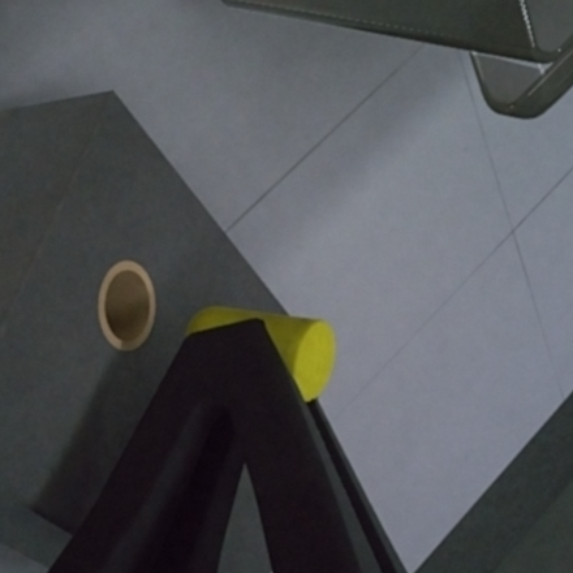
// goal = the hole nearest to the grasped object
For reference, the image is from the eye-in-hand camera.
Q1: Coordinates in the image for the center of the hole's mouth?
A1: (128, 305)

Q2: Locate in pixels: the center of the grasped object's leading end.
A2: (192, 331)

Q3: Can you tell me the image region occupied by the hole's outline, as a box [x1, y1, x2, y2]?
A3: [104, 269, 149, 341]

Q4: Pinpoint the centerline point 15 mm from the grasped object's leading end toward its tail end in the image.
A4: (265, 349)

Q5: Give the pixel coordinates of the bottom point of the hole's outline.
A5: (127, 341)

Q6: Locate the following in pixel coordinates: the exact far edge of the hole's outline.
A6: (150, 306)

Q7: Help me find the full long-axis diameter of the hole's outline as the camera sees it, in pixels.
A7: 72 px

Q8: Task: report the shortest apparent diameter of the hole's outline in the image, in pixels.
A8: 45 px

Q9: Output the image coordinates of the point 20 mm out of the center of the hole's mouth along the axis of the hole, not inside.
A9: (218, 306)

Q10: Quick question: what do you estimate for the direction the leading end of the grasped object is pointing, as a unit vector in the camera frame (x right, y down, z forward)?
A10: [-0.79, -0.16, 0.58]

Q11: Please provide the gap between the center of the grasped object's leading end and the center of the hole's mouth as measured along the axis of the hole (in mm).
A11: 15 mm

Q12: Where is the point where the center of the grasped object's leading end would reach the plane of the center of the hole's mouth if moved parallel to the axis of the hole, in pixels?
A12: (124, 329)

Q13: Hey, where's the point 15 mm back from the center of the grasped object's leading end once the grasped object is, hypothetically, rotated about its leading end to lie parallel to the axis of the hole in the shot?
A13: (267, 333)

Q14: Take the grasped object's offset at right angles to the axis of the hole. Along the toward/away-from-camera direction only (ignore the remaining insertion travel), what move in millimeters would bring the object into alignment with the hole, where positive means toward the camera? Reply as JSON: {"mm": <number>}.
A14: {"mm": -1}

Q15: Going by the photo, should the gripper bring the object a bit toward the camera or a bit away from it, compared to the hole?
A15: A bit away from the camera, 1 mm.

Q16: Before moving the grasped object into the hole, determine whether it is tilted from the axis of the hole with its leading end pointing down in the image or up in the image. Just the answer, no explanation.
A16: Up

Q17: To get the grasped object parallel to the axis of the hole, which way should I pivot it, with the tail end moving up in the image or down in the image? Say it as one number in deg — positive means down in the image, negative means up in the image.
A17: -10
